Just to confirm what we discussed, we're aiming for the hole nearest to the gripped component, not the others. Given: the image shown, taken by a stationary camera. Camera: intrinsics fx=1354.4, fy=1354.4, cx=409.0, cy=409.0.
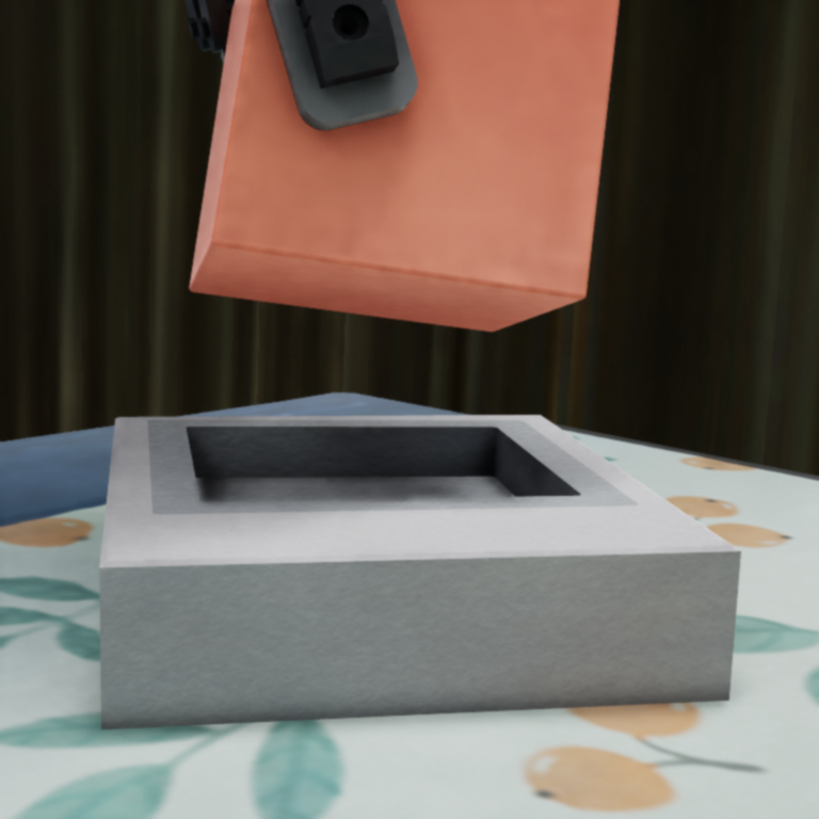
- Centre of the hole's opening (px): [366, 457]
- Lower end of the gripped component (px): [370, 295]
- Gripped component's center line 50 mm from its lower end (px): [396, 62]
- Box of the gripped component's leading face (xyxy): [188, 244, 587, 333]
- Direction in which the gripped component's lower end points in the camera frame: [-0.11, 0.99, -0.07]
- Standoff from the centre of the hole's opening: 35.7 mm
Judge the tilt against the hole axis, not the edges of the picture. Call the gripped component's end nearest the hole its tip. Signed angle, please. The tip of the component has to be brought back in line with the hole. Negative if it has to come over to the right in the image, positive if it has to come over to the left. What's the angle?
-5°
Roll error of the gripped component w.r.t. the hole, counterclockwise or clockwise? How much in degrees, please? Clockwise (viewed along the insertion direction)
0°
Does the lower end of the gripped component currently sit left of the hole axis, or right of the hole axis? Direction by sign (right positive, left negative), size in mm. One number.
-0.1
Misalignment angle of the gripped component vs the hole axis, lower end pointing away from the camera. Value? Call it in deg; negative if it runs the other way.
-14
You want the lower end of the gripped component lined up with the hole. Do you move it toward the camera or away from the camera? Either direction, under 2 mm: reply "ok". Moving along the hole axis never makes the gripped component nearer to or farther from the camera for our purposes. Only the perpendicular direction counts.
Away
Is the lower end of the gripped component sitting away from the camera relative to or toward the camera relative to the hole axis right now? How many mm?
Toward, 3.7 mm
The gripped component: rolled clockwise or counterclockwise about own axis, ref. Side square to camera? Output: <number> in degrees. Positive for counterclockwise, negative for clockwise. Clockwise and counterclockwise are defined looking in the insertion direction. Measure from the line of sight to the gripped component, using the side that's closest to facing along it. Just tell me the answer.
+10
